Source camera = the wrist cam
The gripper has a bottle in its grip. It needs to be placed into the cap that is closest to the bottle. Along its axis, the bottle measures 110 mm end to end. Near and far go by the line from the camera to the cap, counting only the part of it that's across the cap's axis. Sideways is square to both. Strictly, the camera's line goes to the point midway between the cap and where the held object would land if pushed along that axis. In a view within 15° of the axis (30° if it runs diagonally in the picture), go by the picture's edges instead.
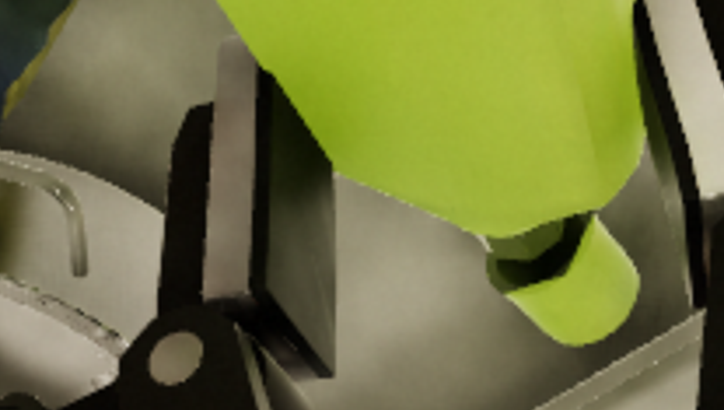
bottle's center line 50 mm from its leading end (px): (443, 21)
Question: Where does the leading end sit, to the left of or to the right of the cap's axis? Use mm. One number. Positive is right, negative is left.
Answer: 0.4
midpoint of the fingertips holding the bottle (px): (454, 20)
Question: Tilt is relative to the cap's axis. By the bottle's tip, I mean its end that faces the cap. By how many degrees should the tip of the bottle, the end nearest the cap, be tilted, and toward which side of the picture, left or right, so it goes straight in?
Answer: 10° to the right
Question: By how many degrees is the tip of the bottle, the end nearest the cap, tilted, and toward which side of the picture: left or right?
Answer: 10° to the left
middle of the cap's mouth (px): (538, 242)
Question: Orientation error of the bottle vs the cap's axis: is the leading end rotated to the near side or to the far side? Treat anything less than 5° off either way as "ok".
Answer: far side
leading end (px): (520, 218)
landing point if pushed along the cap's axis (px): (540, 240)
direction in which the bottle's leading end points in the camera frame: [0.21, 0.41, 0.89]
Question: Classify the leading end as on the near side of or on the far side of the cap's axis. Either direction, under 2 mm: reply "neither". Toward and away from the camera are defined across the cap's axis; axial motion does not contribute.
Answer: neither
